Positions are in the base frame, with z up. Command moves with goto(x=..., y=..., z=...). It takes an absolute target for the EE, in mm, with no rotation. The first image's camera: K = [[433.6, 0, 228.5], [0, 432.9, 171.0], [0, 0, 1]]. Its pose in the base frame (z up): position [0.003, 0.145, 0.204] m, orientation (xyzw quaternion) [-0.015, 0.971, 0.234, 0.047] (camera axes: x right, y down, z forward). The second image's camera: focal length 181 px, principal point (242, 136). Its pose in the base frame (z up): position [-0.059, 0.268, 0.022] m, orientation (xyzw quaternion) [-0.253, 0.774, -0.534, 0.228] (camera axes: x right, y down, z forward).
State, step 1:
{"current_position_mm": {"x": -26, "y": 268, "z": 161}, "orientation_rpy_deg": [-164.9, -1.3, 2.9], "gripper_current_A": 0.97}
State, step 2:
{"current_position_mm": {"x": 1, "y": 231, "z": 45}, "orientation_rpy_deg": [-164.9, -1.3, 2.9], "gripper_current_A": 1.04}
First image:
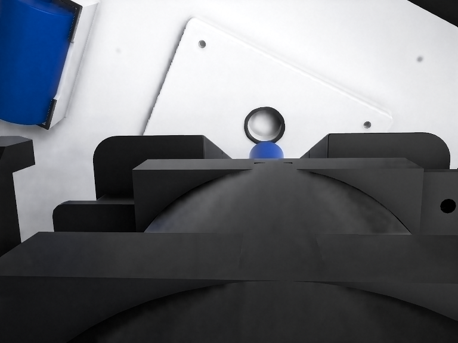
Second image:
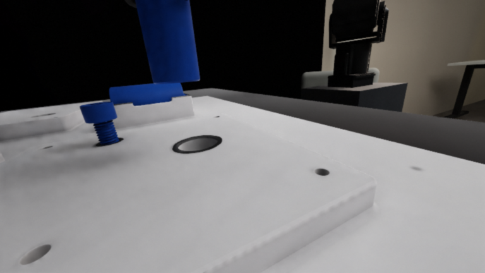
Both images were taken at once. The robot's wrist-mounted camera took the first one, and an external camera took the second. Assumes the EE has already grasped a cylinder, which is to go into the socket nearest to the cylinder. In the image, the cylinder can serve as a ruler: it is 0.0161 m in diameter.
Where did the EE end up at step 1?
{"x": -26, "y": 268, "z": 161}
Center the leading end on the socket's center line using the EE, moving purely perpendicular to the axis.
goto(x=3, y=226, z=45)
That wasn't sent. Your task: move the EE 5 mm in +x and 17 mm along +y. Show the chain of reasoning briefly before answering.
Now at {"x": 1, "y": 231, "z": 45}
Move by {"x": 5, "y": 17, "z": 0}
x: 1 + 5 = 6
y: 231 + 17 = 248
z: 45 + 0 = 45
Answer: goto(x=6, y=248, z=45)
